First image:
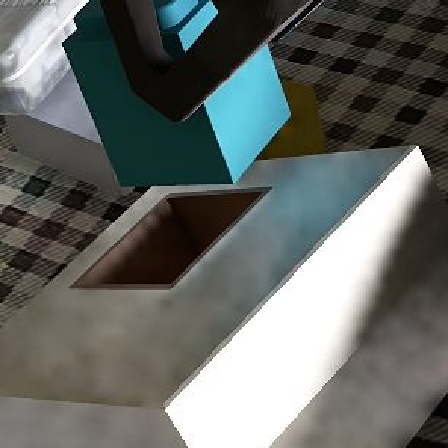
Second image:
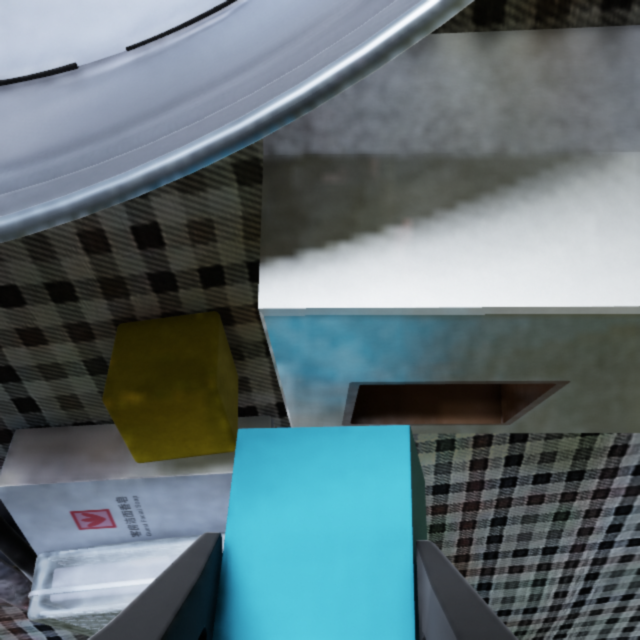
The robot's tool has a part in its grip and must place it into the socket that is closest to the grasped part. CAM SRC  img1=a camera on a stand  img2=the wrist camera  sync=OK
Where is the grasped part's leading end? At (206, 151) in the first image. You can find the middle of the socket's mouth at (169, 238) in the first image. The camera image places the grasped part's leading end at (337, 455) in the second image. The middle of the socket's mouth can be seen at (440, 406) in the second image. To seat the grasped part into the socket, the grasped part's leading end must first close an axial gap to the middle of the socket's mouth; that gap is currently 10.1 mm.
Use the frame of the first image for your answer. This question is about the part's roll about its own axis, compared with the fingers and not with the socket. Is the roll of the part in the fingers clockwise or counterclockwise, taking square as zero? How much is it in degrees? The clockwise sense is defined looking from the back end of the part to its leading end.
counterclockwise, 14°
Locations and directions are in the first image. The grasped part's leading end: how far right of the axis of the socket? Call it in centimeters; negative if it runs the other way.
1.77
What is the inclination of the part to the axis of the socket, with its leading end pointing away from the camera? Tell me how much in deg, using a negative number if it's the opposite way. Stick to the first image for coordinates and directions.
6
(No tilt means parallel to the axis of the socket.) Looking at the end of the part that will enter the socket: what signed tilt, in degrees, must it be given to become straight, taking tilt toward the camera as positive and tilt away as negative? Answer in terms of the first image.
6°
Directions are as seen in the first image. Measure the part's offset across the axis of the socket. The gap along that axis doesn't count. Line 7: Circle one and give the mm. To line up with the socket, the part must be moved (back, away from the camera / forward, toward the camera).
Forward, toward the camera, 11.7 mm
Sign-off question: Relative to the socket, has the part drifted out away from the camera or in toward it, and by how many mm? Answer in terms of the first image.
Out away from the camera, 11.7 mm
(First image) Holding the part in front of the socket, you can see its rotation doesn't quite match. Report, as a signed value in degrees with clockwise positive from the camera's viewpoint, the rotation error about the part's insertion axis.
-13 degrees
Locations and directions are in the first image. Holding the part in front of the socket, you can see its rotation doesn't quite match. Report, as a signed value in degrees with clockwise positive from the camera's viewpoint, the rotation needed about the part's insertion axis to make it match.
+13 degrees
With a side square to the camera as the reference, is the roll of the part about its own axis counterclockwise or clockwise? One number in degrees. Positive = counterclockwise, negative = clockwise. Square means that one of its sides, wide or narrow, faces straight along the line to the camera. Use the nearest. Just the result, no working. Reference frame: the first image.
-36
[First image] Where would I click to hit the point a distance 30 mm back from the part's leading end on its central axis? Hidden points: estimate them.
(166, 38)
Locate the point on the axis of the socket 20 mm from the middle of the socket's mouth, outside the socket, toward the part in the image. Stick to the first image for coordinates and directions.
(128, 168)
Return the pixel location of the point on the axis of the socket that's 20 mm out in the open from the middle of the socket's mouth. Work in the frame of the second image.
(447, 507)
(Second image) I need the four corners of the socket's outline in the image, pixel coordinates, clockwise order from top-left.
(356, 384), (557, 383), (505, 423), (350, 424)
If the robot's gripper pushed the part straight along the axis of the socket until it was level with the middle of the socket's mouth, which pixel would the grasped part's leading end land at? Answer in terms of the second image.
(337, 405)
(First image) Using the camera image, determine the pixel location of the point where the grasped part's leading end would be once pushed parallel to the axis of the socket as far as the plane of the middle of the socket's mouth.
(226, 185)
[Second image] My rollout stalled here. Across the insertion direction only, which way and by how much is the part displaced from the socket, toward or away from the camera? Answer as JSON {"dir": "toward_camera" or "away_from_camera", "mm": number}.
{"dir": "toward_camera", "mm": 2.9}
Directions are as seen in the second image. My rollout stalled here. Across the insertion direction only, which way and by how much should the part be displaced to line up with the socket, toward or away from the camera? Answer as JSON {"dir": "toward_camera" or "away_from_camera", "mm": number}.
{"dir": "away_from_camera", "mm": 2.9}
